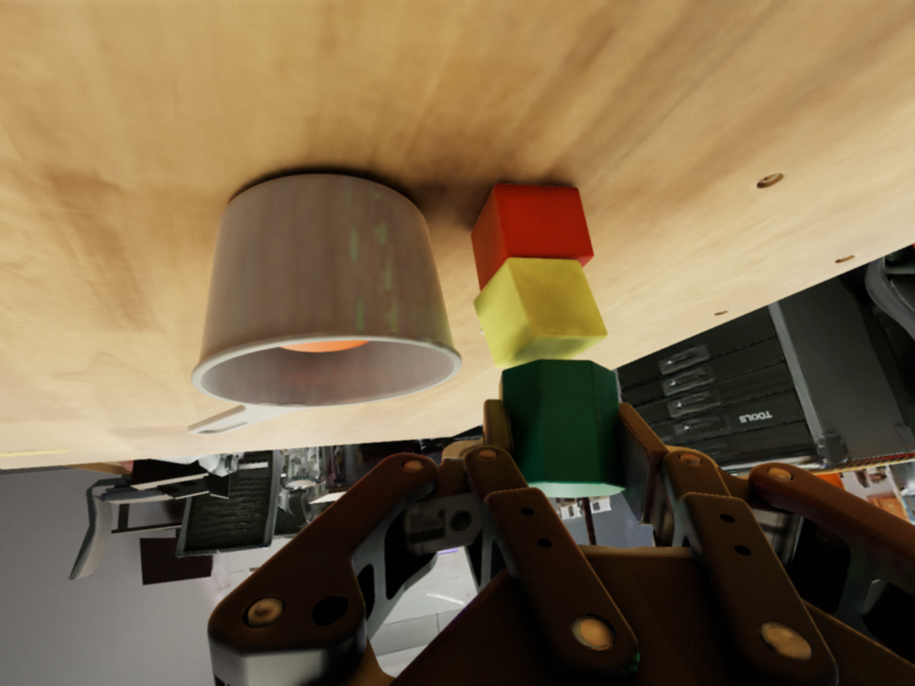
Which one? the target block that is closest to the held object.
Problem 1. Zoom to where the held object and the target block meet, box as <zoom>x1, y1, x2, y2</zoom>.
<zoom>400, 280, 670, 550</zoom>
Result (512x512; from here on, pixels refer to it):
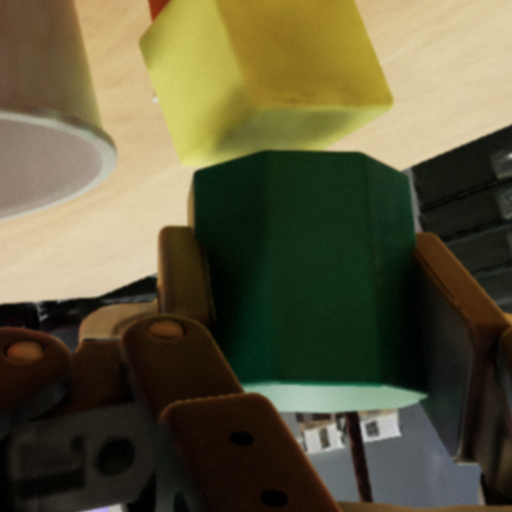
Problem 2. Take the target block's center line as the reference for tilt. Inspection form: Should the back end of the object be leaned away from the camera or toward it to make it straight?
The back end should be leaned 7.4° away from the camera.
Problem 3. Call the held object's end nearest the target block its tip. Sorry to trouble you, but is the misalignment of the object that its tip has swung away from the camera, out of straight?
Yes
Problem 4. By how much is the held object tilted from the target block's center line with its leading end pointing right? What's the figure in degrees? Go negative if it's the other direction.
7.0
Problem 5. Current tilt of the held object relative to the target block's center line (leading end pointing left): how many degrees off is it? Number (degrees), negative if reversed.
-7.0
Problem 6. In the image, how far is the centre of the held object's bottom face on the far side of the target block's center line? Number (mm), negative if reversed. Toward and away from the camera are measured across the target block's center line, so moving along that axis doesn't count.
-0.7
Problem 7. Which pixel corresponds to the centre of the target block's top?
(282, 141)
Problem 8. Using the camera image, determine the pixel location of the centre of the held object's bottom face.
(293, 186)
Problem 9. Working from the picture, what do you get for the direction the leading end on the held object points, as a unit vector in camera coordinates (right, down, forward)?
[0.02, -0.92, 0.40]
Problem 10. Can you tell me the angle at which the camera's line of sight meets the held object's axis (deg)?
70.9°
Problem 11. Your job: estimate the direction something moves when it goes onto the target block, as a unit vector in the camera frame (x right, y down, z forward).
[-0.12, -0.94, 0.30]
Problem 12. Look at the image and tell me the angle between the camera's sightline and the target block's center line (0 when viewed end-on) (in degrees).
75.3°
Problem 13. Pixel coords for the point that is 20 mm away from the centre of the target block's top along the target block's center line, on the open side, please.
(303, 248)
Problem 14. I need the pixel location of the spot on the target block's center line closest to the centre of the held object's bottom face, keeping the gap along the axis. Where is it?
(291, 187)
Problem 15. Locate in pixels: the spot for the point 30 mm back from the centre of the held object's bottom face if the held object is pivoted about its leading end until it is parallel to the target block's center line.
(325, 354)
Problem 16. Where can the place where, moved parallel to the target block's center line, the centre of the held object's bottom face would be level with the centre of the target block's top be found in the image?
(284, 140)
